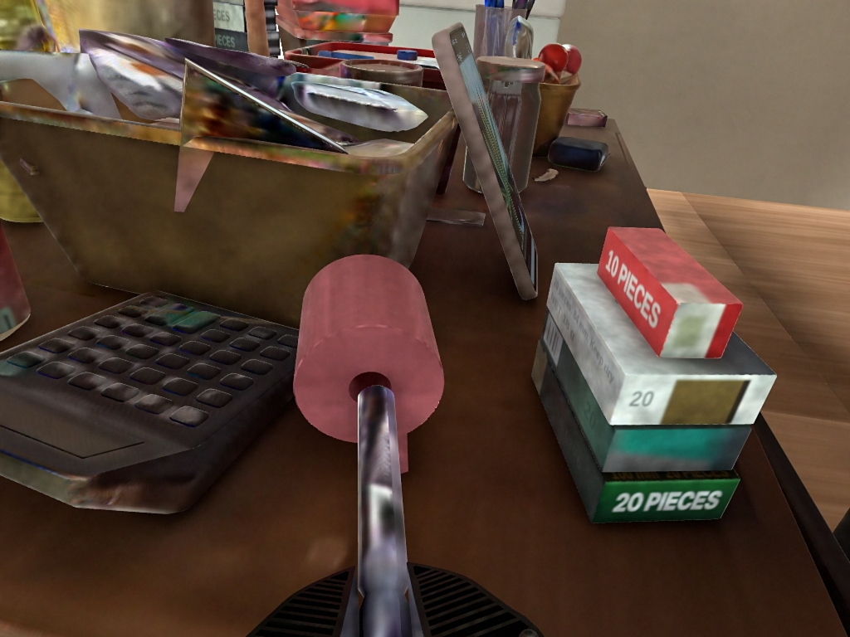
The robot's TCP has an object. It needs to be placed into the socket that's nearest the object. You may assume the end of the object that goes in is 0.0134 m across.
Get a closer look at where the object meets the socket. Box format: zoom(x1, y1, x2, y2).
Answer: zoom(260, 320, 460, 520)
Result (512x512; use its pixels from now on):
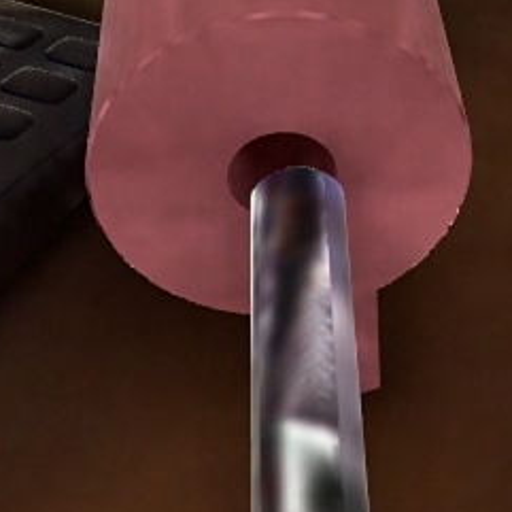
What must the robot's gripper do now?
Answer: Tilt the object's back end 12° toward the viewer, pivoting on its leading end. Move the object 2 mm to the left and 2 mm away from the viewer. Then push it straight in.
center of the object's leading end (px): [297, 184]
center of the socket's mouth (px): [282, 175]
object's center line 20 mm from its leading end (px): [301, 304]
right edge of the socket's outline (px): [337, 171]
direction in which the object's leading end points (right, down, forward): [-0.09, -0.69, 0.71]
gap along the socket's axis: 4 mm
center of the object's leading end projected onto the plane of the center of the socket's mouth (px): [295, 164]
